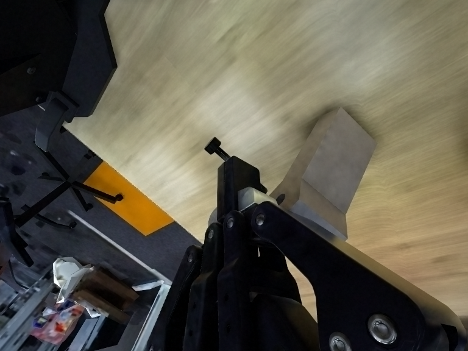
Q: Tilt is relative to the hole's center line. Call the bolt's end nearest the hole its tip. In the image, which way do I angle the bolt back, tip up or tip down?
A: Tip up
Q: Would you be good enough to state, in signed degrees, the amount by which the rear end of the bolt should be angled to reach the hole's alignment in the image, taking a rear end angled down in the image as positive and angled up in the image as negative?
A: +2.8°
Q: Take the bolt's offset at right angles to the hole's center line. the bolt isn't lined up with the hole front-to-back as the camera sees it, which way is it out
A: back, away from the camera
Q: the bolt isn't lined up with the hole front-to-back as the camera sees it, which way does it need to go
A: forward, toward the camera
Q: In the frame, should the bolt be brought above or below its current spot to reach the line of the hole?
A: Above
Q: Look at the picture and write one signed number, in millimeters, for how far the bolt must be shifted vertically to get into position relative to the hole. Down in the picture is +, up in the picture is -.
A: -2 mm
